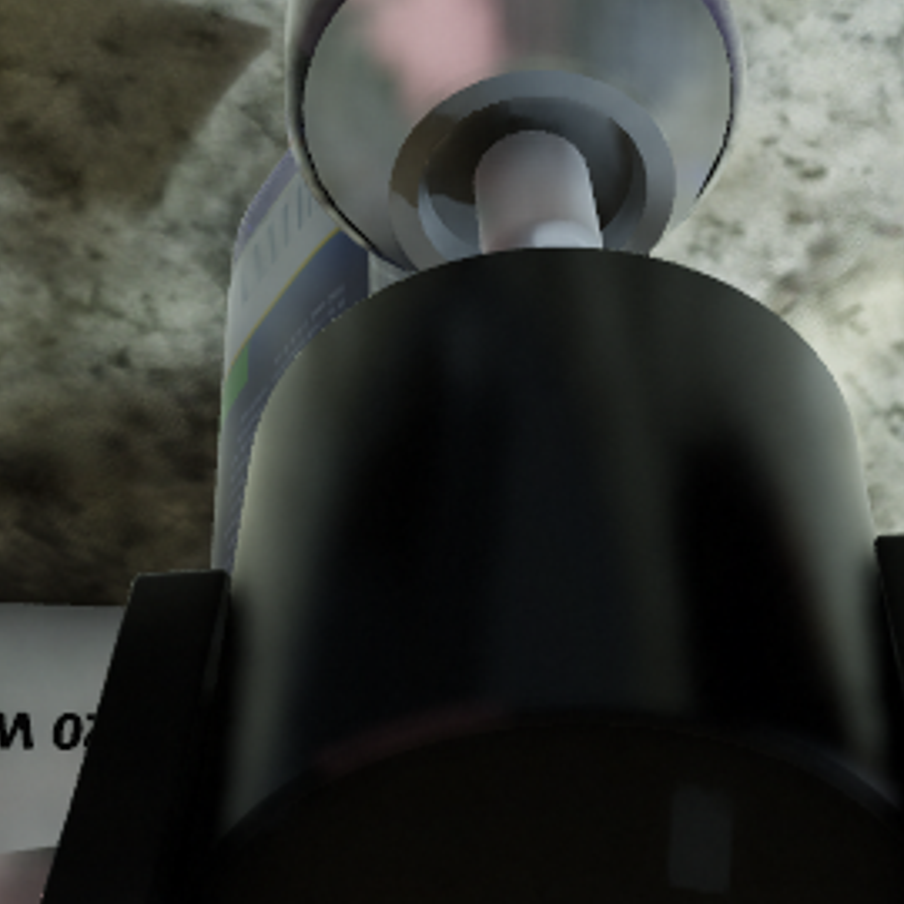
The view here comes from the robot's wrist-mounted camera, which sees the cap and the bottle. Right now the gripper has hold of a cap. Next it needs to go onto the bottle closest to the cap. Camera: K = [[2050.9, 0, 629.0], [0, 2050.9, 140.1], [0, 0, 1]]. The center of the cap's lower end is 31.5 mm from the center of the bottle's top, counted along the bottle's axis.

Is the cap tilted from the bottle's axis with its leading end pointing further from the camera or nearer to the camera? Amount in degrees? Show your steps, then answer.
If it were straight, the cap would be seen about 42° from end-on
It's seen about 43° from end-on
Its tail end leans 43 - 42 = 1° further from the camera, so its leading end points nearer to the camera
So: 1° nearer

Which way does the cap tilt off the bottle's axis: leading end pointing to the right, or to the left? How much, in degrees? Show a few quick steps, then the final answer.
Leading end at (556, 487)
30 mm back along its center line: (561, 774)
If it were straight, that would be at (596, 765)
The difference has a component of 35.4 px to the left
At about 13.76 px/mm, that's 35.4 / 13.76 = 2.6 mm
Its tail end leans asin(2.6 / 30) = 5° that way, so its leading end points to the right
So: 5° right

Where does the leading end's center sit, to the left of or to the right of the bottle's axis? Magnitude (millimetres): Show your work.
Leading end at (556, 487), bottle at (545, 273)
Gap along the axis ≈ 31.5 mm
Pushed straight on, it lands at (525, 270)
Its miss has a component of 19.7 px to the left
Scale that way ≈ 10.22 px/mm
Offset = 19.7 / 10.22 = 1.9 mm
So: 1.9 mm left

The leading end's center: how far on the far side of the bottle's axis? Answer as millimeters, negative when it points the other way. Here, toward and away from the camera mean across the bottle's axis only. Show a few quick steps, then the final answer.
Leading end at (556, 487), bottle at (545, 273)
Gap along the axis ≈ 31.5 mm
Pushed straight on, it lands at (525, 270)
Its miss has a component of 6.0 px nearer to the camera
Scale that way ≈ 8.24 px/mm
Offset = 6.0 / 8.24 = 0.7 mm
So: -0.7
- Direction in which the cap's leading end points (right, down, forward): [-0.04, -0.56, 0.83]
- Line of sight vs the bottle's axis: 36°
